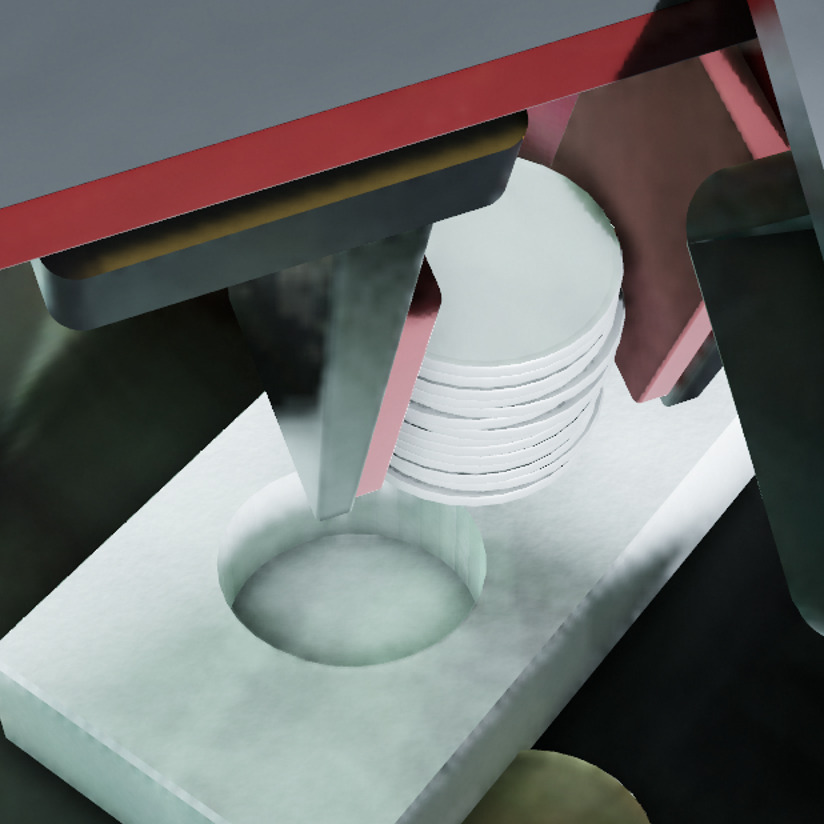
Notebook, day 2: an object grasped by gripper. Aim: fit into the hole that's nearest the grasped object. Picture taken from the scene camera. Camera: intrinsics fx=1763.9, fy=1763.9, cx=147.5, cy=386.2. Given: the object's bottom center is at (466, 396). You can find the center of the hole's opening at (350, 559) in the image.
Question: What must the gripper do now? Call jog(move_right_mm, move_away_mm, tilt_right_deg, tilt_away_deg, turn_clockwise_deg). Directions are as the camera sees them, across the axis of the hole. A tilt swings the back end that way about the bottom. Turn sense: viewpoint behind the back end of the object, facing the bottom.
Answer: jog(-11.7, -4.0, -2, 8, 0)
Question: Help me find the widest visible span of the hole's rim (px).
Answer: 268
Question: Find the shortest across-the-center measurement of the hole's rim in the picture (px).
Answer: 204
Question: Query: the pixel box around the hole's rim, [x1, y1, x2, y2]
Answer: [217, 461, 485, 666]
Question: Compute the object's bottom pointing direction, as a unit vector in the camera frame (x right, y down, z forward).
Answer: [0.08, 0.59, 0.81]
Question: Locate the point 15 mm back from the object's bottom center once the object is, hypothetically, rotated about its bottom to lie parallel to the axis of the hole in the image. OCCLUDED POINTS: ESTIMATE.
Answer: (469, 282)
